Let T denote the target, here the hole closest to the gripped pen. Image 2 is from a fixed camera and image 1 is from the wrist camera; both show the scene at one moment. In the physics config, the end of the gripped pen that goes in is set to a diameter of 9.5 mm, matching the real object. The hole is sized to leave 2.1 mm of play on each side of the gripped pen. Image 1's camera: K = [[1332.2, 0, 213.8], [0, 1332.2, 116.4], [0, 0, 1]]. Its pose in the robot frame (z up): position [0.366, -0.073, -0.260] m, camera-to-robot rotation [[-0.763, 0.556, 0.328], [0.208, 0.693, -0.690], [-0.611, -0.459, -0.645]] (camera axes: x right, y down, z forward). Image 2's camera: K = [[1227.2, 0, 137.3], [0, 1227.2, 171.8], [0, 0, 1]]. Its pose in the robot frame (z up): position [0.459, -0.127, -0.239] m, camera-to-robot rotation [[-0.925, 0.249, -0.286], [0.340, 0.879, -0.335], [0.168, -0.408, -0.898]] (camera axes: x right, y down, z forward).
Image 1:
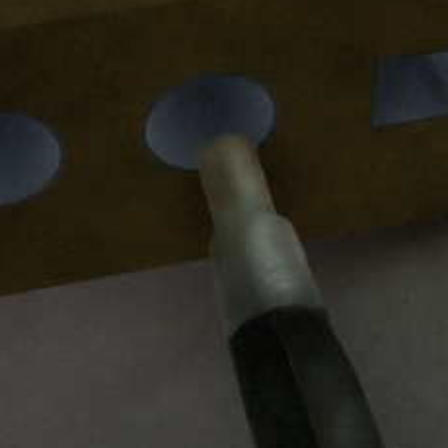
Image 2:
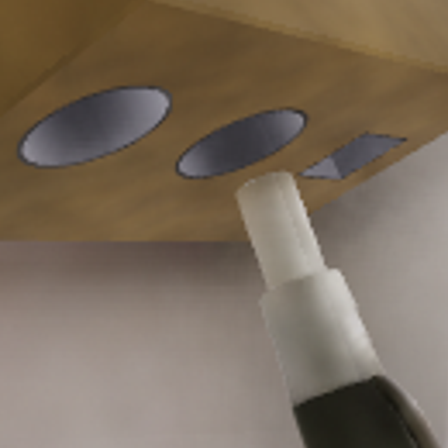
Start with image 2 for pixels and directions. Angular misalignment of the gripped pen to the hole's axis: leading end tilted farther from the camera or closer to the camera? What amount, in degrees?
closer, 3°

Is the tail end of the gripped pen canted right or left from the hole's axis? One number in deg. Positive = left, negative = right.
3

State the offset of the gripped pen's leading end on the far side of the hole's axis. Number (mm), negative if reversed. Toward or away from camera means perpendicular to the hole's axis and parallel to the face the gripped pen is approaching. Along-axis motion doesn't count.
0.4
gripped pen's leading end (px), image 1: [224, 151]
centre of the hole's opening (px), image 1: [210, 123]
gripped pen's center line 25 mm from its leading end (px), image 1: [291, 359]
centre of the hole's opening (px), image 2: [241, 144]
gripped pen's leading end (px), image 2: [262, 182]
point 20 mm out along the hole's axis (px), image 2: [317, 322]
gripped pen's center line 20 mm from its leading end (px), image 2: [331, 368]
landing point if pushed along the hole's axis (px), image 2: [246, 144]
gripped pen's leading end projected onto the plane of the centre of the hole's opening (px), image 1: [215, 121]

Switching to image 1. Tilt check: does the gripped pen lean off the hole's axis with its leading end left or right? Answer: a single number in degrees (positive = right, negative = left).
-1
